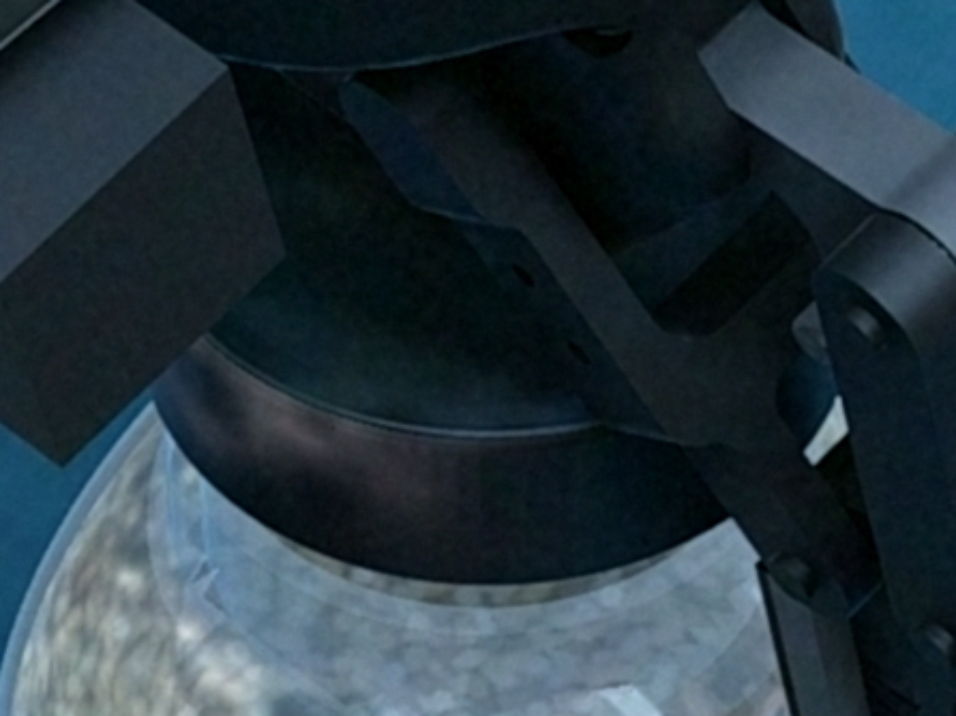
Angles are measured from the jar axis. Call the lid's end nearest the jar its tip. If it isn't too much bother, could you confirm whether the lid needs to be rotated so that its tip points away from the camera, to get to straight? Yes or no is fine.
Yes

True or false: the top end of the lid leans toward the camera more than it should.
False

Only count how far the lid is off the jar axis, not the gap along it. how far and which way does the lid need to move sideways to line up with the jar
0.8 mm left

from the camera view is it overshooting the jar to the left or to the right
to the right

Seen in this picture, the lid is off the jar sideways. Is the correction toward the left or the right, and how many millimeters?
Toward the left, 0.8 mm

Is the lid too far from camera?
Yes
